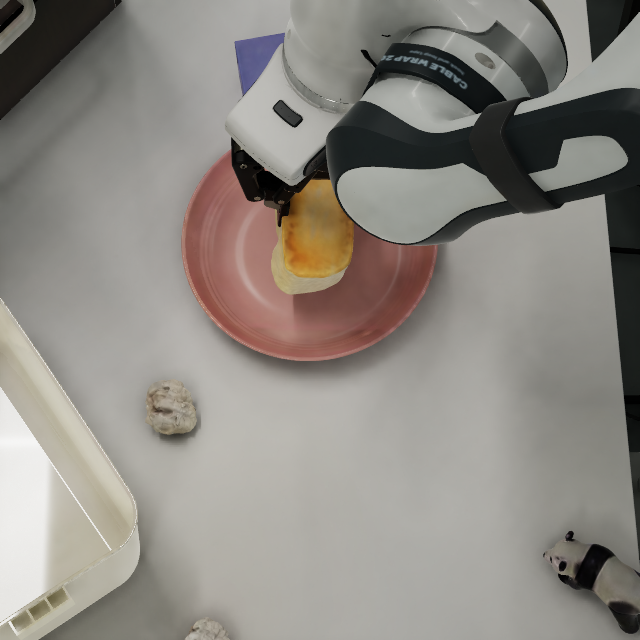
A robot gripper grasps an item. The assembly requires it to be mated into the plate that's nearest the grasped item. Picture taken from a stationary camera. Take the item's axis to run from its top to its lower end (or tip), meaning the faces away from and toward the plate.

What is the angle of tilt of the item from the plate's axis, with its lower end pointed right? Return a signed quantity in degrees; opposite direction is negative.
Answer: -10
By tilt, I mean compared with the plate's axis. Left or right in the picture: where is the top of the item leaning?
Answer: Right
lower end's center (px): [308, 229]
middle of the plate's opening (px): [309, 239]
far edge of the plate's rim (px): [300, 126]
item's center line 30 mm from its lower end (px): [314, 214]
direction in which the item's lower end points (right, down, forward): [-0.14, 0.35, 0.93]
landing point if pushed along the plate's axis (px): [309, 237]
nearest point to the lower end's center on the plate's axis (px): [308, 231]
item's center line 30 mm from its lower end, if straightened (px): [307, 214]
